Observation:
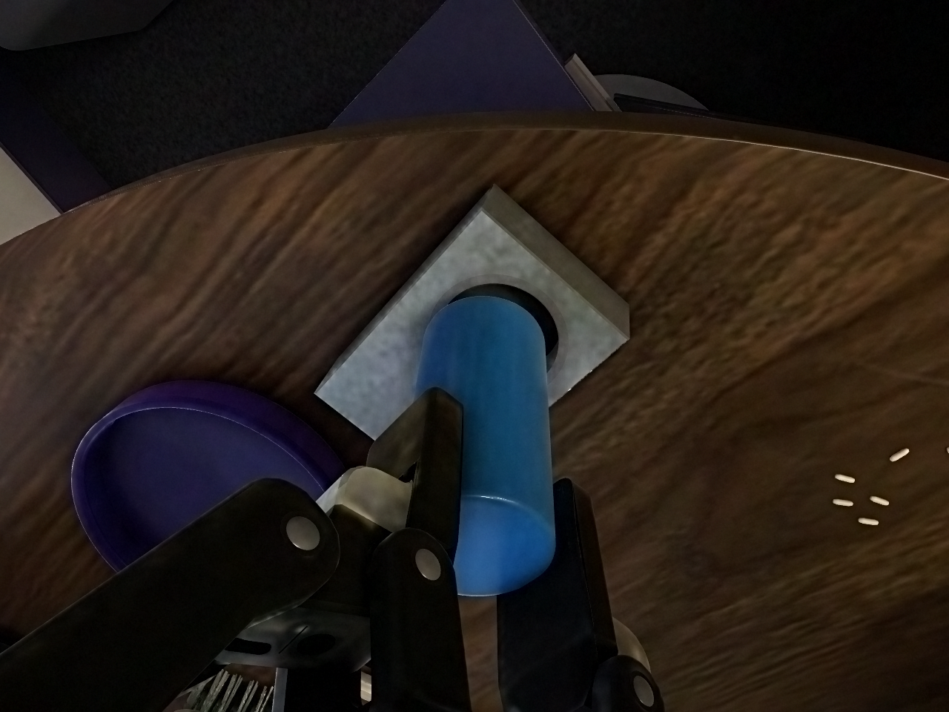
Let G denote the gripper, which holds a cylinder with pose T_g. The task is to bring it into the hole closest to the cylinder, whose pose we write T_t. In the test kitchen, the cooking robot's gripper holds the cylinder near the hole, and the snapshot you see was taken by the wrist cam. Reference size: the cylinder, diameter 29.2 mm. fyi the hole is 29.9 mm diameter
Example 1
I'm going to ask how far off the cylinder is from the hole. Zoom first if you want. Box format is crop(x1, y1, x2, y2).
crop(220, 200, 670, 650)
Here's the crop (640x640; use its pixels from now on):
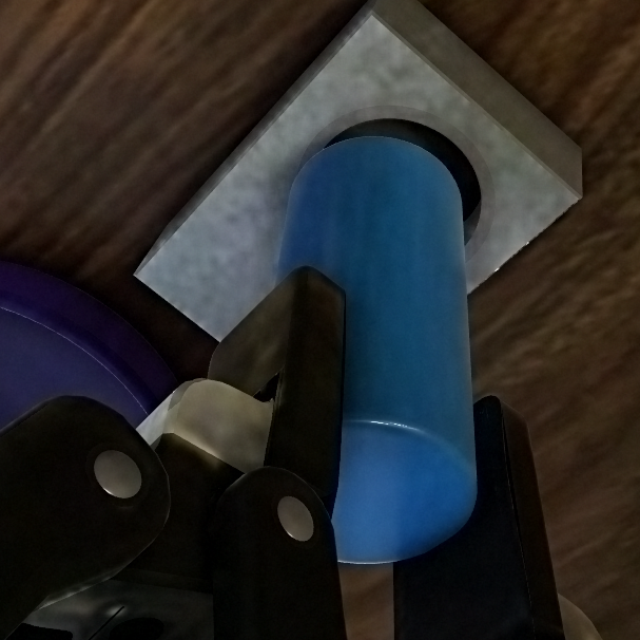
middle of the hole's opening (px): (394, 198)
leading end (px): (375, 206)
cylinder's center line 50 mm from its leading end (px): (362, 435)
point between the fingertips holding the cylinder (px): (369, 379)
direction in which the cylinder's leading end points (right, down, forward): [0.04, -0.61, 0.79]
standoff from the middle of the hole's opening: 3.9 mm
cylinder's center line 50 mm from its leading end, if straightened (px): (313, 387)
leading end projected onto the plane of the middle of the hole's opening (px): (378, 195)
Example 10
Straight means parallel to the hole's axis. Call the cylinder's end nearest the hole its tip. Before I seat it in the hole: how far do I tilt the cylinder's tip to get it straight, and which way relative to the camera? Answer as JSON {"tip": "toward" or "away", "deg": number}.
{"tip": "away", "deg": 7}
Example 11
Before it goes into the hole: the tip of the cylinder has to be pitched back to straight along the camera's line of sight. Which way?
Away from the lens
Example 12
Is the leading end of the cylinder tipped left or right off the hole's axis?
left
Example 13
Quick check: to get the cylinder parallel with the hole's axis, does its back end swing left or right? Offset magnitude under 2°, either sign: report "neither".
left
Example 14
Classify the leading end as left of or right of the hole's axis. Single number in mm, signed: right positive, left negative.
-2.7
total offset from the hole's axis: 2.7 mm
